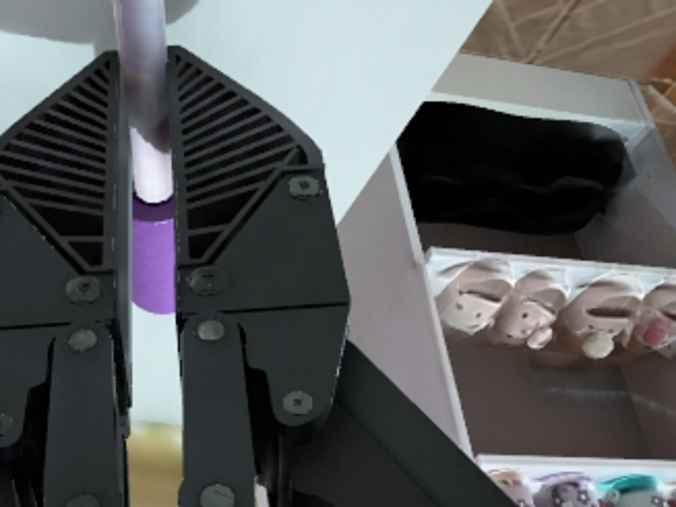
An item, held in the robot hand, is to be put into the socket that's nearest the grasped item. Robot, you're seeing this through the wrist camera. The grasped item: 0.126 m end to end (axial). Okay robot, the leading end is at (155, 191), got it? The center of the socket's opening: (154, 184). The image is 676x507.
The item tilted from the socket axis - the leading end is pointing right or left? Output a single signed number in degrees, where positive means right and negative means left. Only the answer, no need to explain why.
-1
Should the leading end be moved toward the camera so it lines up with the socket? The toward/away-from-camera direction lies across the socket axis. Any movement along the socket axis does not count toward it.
no
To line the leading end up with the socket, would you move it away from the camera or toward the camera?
away
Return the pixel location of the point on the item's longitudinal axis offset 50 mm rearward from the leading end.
(141, 31)
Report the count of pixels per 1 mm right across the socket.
4.4
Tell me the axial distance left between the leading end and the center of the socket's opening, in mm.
0.8 mm
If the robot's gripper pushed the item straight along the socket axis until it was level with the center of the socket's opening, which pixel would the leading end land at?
(155, 193)
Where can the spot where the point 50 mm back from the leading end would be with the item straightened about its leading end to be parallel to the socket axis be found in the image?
(138, 30)
